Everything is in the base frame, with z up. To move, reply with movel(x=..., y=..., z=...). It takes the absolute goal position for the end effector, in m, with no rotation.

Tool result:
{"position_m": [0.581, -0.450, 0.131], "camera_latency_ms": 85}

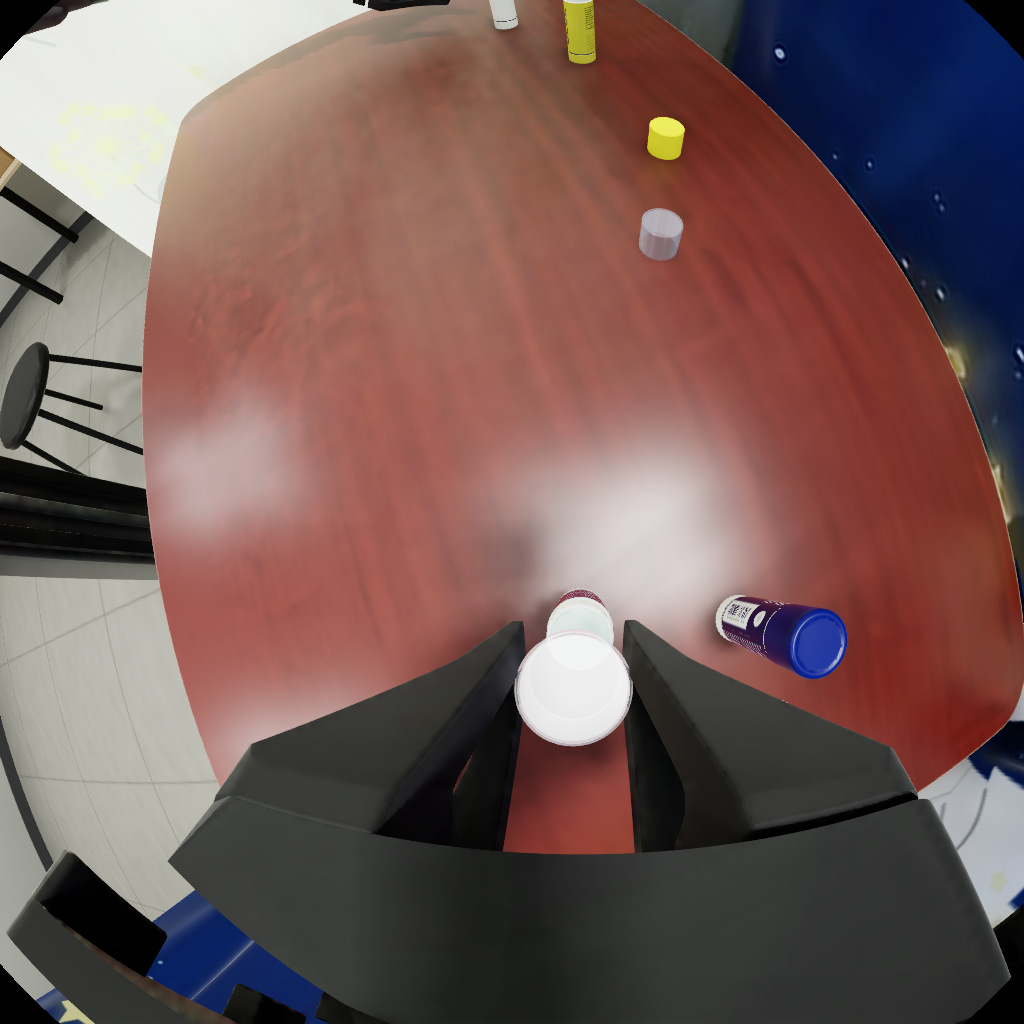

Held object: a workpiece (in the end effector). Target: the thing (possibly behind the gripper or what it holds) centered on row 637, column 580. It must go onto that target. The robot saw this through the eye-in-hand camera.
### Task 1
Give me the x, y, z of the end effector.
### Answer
[0.581, -0.450, 0.131]
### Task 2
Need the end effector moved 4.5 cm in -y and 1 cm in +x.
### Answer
movel(x=0.591, y=-0.495, z=0.131)
